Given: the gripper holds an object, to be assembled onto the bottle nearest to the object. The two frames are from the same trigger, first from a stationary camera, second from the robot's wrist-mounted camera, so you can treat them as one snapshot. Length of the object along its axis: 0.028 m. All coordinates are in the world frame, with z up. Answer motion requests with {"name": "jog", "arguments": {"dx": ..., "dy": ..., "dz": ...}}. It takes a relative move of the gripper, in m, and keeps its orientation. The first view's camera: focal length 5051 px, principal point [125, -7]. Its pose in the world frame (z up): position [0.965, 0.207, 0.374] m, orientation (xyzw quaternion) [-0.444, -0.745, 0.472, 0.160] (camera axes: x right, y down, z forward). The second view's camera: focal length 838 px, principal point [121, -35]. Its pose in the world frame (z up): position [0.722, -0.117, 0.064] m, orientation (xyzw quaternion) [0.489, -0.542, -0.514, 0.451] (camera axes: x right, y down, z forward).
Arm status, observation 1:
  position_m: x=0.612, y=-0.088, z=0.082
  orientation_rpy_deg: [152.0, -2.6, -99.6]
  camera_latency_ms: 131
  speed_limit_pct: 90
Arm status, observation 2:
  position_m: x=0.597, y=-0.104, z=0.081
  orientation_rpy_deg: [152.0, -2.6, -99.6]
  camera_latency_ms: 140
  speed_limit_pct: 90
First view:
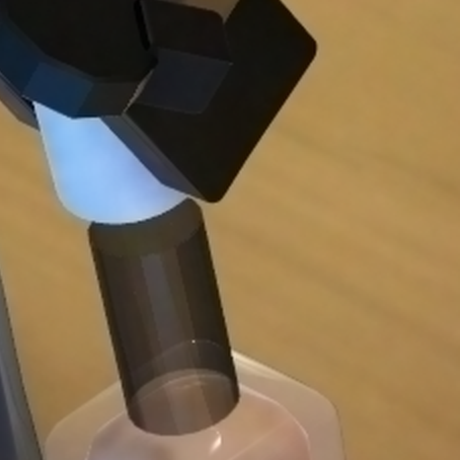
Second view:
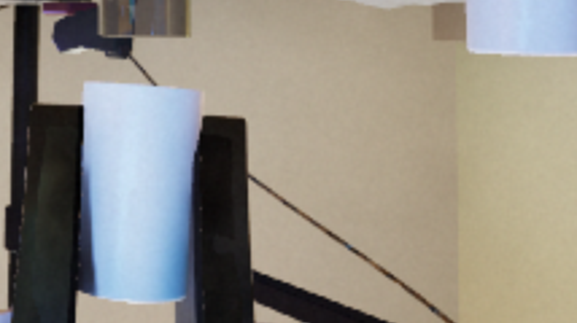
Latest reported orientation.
[152.0, -2.6, -99.6]
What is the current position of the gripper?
x=0.597, y=-0.104, z=0.081
